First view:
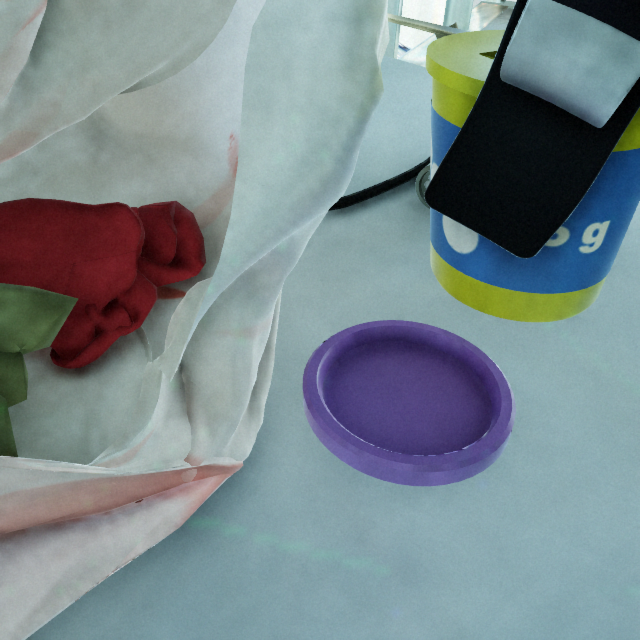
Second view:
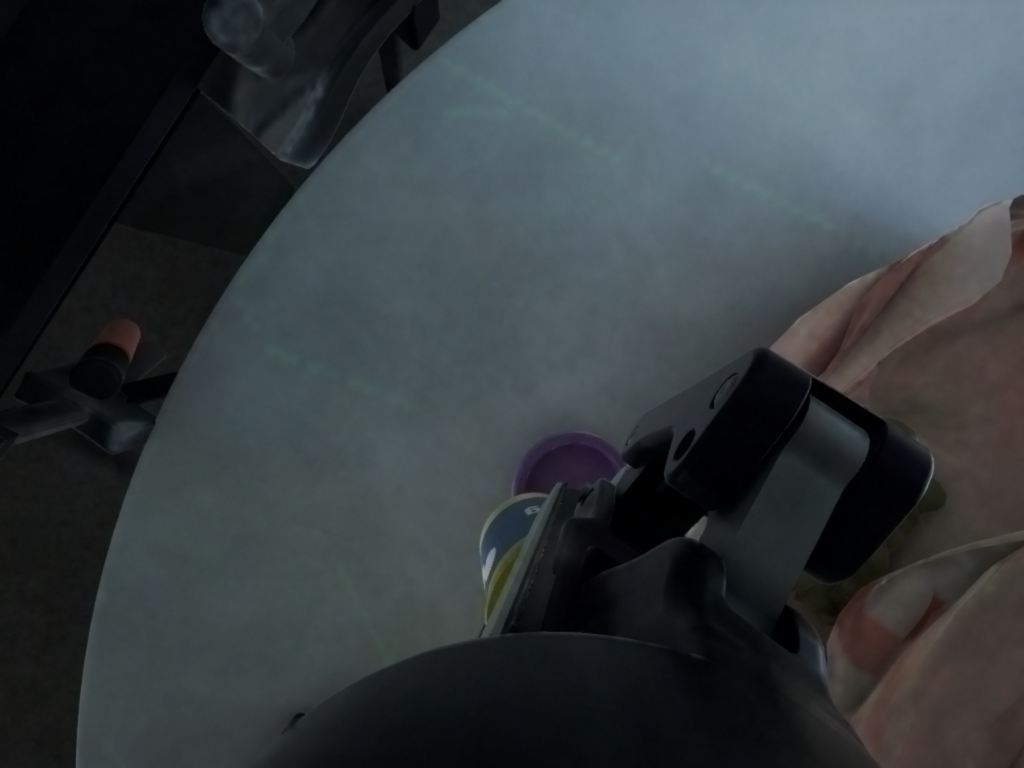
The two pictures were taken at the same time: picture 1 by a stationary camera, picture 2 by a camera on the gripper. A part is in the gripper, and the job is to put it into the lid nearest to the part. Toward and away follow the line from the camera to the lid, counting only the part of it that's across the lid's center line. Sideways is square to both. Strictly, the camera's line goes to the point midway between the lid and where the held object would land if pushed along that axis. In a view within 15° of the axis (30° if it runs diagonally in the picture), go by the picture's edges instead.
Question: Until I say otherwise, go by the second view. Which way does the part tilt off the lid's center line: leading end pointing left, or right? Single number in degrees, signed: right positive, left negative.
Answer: -1

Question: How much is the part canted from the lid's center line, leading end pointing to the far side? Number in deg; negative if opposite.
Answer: -1
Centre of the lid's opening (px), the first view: (408, 382)
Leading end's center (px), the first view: (511, 274)
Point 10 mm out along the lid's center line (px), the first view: (413, 350)
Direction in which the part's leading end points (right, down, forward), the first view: [-0.02, 0.80, 0.60]
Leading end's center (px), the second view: (530, 542)
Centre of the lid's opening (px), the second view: (574, 494)
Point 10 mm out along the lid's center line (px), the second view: (581, 503)
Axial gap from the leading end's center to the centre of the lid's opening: 2.47 cm
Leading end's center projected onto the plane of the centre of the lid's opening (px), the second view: (519, 517)
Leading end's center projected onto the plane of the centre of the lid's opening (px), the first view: (488, 356)

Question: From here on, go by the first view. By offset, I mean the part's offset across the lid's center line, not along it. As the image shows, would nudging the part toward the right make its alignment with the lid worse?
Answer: Yes

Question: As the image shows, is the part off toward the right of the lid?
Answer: Yes

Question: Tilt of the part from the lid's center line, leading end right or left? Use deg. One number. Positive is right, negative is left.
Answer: +2
